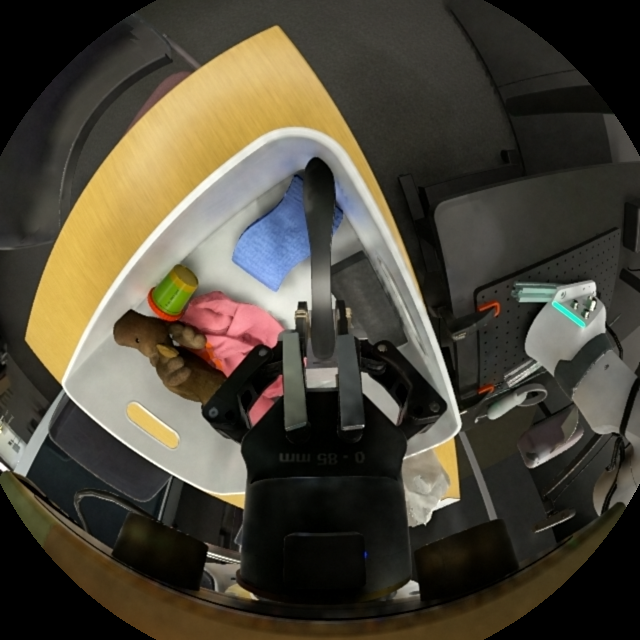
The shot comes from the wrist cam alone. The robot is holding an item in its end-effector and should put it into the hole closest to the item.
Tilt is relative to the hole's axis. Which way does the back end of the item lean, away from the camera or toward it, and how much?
Toward the camera, 6 degrees.
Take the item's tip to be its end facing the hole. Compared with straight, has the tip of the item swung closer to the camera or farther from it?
farther
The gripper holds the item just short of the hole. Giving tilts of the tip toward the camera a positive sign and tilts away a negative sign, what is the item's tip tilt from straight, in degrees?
-6°
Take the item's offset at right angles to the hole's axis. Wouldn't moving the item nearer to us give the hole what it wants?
Yes
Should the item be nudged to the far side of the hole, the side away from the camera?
No
